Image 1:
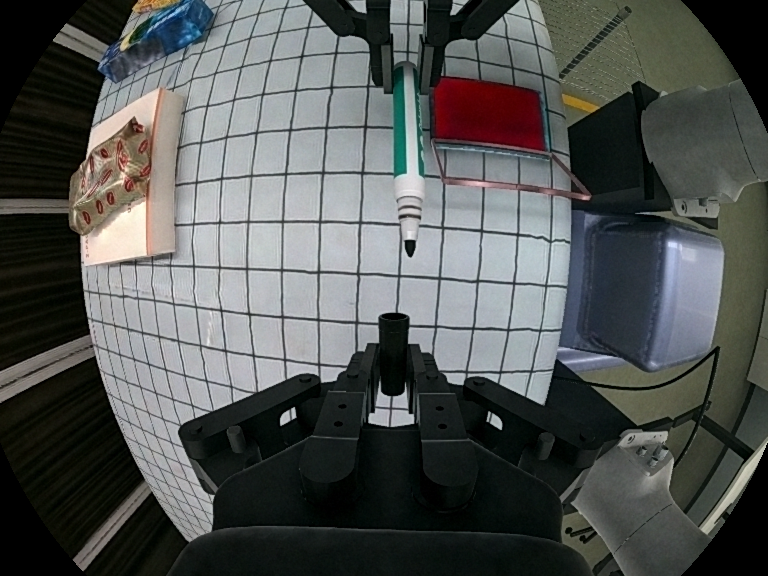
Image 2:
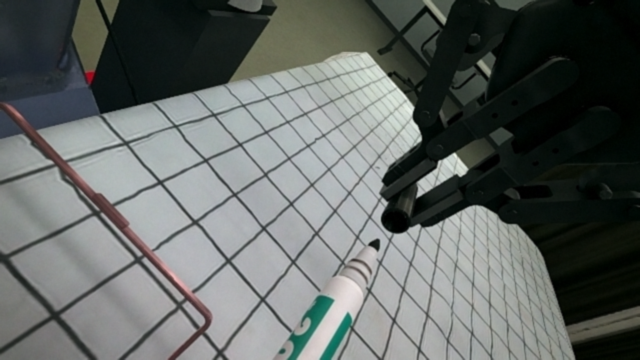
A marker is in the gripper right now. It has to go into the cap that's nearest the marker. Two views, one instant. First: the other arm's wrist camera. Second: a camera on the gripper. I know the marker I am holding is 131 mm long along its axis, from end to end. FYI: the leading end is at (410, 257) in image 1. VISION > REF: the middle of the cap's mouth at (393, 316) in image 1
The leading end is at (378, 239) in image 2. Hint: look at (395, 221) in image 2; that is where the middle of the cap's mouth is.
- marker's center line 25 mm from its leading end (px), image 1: (409, 208)
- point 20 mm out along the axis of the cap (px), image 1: (394, 277)
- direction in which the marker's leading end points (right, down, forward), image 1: [-0.01, 0.99, -0.11]
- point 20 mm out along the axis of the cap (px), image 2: (387, 242)
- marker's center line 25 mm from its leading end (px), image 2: (352, 279)
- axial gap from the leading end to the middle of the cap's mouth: 30.3 mm
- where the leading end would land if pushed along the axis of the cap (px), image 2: (391, 208)
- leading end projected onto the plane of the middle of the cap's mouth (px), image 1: (408, 318)
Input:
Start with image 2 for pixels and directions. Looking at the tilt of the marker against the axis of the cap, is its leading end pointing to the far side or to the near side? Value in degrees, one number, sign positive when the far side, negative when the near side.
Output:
-14
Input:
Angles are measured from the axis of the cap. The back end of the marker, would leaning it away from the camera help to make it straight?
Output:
No
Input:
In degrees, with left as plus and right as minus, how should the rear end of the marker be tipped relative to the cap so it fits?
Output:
-8°
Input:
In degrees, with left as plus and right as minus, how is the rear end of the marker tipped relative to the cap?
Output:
+8°
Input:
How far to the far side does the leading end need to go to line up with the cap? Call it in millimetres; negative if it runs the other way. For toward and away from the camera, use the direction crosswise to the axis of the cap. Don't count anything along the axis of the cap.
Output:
7.0
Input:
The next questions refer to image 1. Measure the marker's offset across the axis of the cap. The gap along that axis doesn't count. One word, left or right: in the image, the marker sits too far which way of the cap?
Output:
right
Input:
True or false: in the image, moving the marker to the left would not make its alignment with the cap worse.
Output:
True
